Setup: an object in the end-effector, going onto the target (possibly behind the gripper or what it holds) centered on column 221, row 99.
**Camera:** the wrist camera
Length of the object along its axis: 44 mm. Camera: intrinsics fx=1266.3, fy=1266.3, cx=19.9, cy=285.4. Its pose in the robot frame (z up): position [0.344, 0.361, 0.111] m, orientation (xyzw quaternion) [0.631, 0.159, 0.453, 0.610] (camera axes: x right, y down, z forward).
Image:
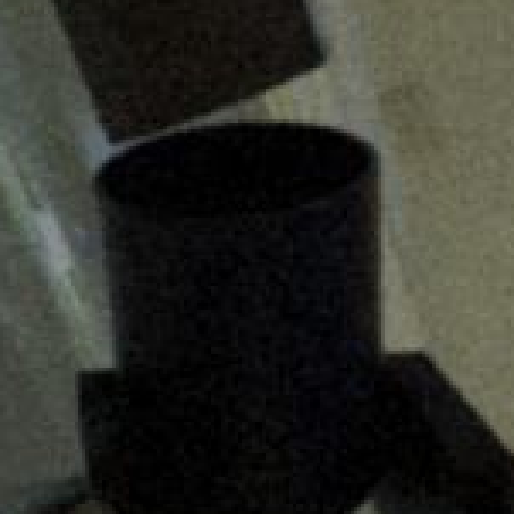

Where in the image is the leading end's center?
(232, 166)
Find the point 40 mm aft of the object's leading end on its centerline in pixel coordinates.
(253, 446)
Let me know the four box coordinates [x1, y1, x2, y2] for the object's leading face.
[91, 120, 380, 221]
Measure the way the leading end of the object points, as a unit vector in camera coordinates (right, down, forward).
[-0.14, -0.90, -0.41]
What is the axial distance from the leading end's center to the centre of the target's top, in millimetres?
8.0 mm
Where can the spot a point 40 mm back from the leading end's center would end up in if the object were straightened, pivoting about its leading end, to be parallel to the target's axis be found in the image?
(343, 461)
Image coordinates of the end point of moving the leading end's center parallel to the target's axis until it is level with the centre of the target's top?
(209, 104)
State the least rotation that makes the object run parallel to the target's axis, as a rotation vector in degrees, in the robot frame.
[-20, -4, 0]
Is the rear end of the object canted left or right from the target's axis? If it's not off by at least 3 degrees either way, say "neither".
left
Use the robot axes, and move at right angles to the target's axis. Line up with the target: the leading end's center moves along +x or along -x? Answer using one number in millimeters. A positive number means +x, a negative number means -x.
0.9
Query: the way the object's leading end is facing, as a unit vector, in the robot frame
[-0.07, 0.34, -0.94]
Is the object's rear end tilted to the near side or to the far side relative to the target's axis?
far side
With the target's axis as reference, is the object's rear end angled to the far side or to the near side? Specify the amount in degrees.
far side, 13 degrees
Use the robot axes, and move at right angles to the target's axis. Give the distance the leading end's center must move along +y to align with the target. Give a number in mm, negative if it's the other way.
1.3
